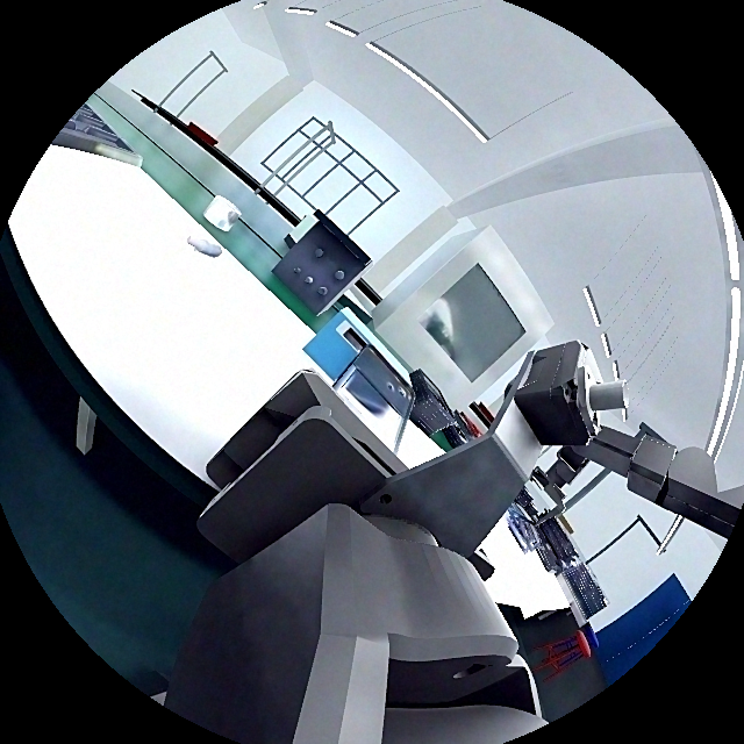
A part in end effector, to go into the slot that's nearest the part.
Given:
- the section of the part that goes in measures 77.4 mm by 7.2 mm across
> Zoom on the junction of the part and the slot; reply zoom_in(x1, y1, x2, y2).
zoom_in(320, 300, 460, 440)
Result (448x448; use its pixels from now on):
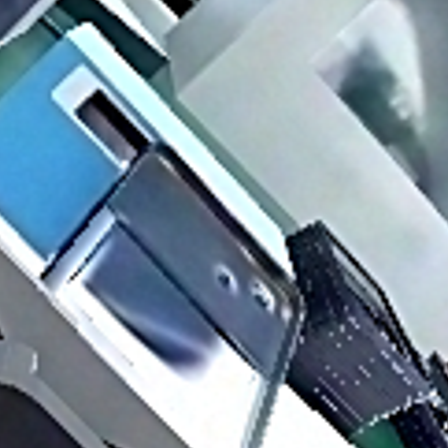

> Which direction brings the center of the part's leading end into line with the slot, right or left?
Left

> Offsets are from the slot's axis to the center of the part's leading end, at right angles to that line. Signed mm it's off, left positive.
-21 mm

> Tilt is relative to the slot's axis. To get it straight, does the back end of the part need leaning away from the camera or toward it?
Toward the camera

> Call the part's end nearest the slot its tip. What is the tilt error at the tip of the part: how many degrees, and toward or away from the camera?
10° toward the camera

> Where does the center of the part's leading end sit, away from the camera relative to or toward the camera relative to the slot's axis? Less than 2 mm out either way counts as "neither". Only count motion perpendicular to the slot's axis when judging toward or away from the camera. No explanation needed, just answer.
Away

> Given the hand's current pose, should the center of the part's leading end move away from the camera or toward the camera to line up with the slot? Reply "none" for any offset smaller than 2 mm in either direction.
Toward

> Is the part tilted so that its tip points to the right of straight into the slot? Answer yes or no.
yes

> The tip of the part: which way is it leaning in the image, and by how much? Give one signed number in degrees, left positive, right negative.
-15°
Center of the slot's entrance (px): (167, 186)
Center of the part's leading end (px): (229, 222)
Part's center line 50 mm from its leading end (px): (189, 300)
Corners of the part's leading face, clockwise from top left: (154, 152), (168, 140), (301, 290), (286, 300)
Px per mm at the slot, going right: 2.9
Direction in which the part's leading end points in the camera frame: [0.29, -0.45, 0.85]

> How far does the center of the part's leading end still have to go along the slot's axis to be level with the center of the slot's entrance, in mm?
Hard to tell from nearly end-on: about 7 to 38 mm. A side view would settle it.
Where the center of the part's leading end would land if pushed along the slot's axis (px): (228, 213)
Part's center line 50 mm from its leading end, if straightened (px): (234, 275)
